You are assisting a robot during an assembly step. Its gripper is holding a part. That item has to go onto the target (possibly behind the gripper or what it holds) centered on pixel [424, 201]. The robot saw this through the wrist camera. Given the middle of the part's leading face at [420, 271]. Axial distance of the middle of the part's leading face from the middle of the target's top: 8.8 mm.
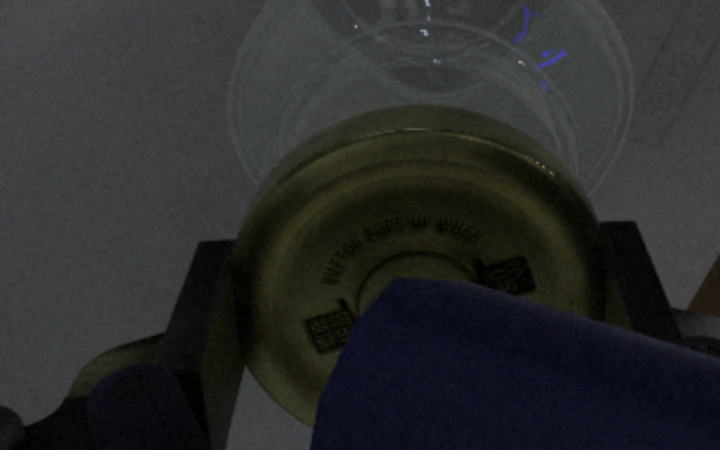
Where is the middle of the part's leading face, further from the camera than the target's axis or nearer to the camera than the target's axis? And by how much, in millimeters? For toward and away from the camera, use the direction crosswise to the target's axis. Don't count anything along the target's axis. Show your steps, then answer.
Leading end at [420, 271], target at [424, 201]
Gap along the axis ≈ 8.8 mm
Pushed straight on, it lands at [421, 245]
Its miss has a component of 44.2 px further from the camera
Scale that way ≈ 4.68 px/mm
Offset = 44.2 / 4.68 = 9.4 mm
Final answer: 9.4 mm further

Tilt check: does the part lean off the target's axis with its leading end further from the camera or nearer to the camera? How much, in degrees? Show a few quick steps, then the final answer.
Leading end at [420, 271]
10 mm back along its center line: [420, 303]
If it were straight, that would be at [419, 304]
The difference has a component of 1.1 px nearer to the camera
At about 4.91 px/mm, that's 1.1 / 4.91 = 0.2 mm
Its back end leans asin(0.2 / 10) = 1° that way, so its leading end points further from the camera
Final answer: 1° further

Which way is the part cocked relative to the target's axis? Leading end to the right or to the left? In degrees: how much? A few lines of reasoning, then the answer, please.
Leading end at [420, 271]
10 mm back along its center line: [420, 303]
If it were straight, that would be at [419, 304]
The difference has a component of 1.0 px to the right
At about 5.9 px/mm, that's 1.0 / 5.9 = 0.2 mm
Its back end leans asin(0.2 / 10) = 1° that way, so its leading end points to the left
Final answer: 1° left
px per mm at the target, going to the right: 5.5
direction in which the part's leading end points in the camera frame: [-0.03, -0.39, 0.92]
